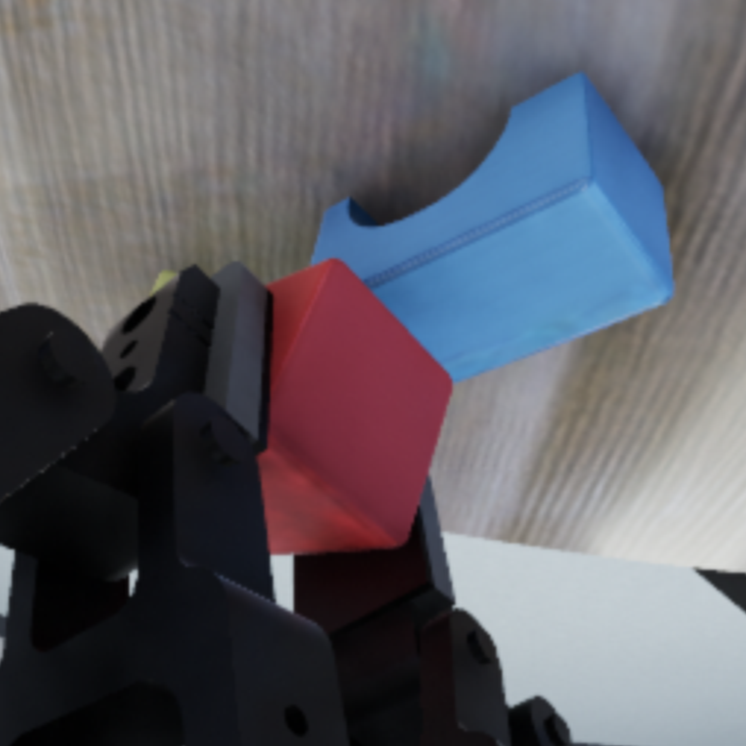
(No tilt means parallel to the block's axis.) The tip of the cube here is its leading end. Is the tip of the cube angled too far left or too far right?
Too far right

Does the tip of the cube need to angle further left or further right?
Further left

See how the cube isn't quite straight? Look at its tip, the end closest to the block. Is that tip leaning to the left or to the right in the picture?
Right

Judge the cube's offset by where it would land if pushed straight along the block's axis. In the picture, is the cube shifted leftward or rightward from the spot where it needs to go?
It's shifted leftward.

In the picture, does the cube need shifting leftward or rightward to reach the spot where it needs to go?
It needs shifting rightward.

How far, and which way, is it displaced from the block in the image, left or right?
22.6 mm left

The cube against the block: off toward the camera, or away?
toward the camera

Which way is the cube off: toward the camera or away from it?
Toward the camera, 2.9 mm.
